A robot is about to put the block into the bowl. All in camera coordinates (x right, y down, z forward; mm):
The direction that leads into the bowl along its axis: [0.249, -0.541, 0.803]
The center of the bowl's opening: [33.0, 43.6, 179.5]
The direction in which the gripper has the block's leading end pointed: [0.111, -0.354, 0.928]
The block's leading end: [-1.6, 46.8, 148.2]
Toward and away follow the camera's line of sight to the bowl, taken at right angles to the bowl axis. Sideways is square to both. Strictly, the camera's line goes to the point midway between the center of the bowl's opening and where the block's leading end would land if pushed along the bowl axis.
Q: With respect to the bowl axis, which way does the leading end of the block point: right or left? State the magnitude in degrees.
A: Left, 6.4°

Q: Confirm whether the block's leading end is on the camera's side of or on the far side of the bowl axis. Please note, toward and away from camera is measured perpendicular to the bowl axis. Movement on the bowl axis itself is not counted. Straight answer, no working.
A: Camera's side

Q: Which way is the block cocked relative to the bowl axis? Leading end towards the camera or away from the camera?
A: Away

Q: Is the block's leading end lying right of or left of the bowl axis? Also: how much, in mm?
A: Left, 27.9 mm
